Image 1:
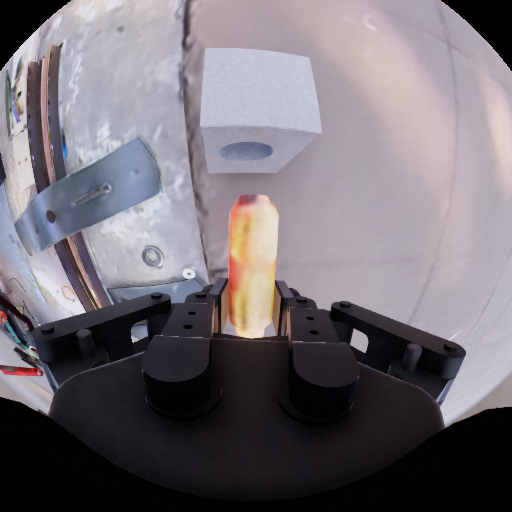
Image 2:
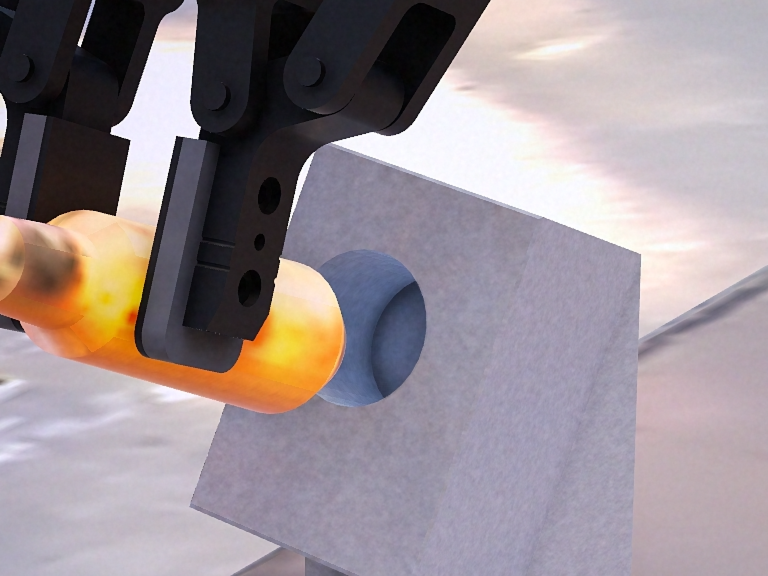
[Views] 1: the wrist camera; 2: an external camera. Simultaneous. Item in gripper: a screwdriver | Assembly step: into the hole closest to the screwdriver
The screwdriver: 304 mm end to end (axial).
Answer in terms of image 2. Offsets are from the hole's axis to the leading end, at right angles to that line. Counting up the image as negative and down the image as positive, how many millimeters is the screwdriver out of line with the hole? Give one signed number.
+5.5 mm

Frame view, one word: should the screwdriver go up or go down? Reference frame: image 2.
up

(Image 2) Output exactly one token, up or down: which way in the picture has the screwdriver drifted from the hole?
down

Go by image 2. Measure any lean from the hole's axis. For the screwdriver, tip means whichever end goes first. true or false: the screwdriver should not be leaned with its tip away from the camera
false

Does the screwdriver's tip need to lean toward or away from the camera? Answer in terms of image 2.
It needs to lean away from the camera.

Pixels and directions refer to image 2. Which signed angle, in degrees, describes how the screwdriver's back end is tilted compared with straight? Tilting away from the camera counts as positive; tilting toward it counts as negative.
+4°

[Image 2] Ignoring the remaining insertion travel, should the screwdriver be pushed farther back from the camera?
Yes.

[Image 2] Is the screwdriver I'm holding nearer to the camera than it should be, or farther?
It's nearer than it should be.
